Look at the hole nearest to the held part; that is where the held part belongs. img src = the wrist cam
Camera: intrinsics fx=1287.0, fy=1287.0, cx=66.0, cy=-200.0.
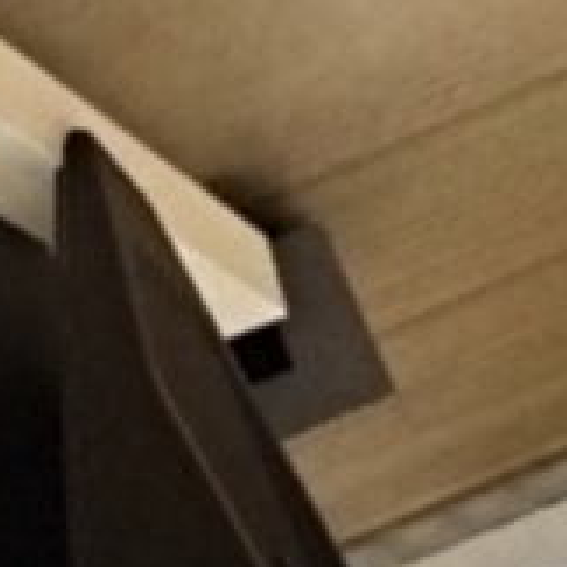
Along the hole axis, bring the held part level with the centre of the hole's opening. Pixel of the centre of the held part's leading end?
(246, 294)
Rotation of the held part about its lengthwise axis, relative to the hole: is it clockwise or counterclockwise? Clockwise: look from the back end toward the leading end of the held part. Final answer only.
clockwise
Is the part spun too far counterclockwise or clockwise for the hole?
Clockwise
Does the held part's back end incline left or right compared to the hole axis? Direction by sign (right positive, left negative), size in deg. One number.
-21
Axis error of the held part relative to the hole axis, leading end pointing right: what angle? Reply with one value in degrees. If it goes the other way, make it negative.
21
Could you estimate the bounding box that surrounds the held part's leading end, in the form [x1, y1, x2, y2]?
[193, 234, 289, 345]
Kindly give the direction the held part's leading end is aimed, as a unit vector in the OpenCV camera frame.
[0.52, 0.54, 0.67]
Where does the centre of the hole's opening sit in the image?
(237, 341)
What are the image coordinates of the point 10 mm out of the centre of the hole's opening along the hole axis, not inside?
(231, 338)
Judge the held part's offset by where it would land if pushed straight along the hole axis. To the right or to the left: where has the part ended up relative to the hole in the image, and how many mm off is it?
To the right, 1.4 mm
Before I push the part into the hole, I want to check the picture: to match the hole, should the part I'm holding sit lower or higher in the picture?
lower
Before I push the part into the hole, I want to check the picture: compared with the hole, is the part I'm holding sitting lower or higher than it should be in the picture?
higher
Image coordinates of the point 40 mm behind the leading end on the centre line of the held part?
(62, 172)
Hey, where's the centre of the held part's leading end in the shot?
(240, 289)
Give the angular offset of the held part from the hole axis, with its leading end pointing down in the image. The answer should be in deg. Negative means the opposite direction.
12
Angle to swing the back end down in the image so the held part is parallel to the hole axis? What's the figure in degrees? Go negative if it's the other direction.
12
